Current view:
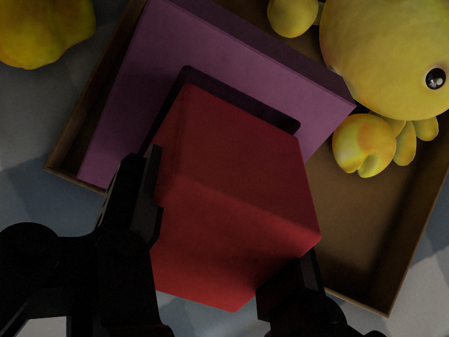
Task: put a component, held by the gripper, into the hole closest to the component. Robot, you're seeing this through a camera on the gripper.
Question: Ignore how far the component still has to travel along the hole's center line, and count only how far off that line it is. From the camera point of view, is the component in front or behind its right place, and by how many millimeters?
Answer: Behind, 3.8 mm
